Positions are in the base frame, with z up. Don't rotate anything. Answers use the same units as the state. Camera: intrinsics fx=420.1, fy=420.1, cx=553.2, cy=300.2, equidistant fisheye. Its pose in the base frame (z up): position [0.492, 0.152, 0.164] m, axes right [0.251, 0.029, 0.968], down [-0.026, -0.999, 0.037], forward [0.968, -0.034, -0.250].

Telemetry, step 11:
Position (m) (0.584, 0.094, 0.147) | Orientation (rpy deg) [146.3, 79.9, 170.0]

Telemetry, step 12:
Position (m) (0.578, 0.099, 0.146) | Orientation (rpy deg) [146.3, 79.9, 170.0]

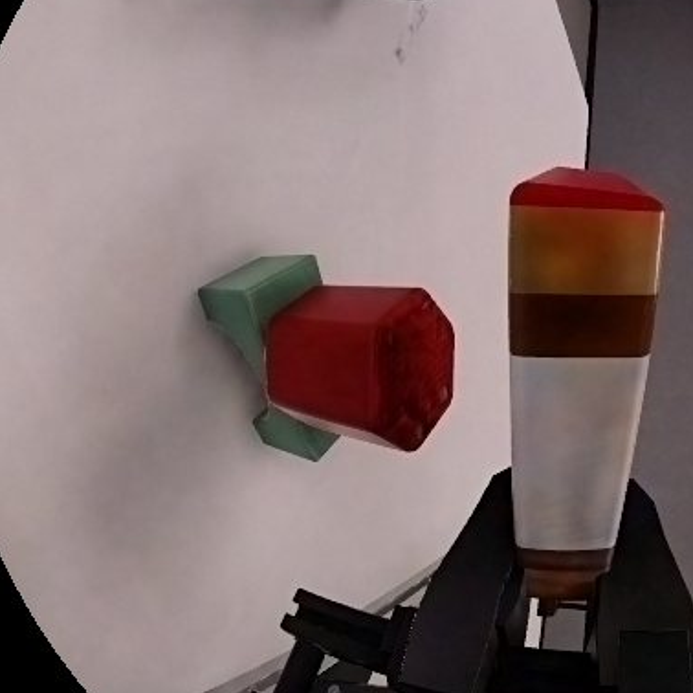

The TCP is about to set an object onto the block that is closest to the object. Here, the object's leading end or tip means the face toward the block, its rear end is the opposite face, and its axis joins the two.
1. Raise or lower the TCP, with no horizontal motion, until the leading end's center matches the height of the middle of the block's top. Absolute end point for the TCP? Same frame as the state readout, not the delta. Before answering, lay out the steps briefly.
Now at (0.578, 0.099, 0.146)
Move by (0.000, 0.000, -0.035)
x: 0.578 + 0.000 = 0.578
y: 0.099 + 0.000 = 0.099
z: 0.146 - 0.035 = 0.111
Answer: (0.578, 0.099, 0.111)

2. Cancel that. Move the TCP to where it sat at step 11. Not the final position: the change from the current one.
(0.006, -0.005, 0.001)

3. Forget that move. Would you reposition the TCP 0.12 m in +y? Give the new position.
(0.578, 0.219, 0.146)
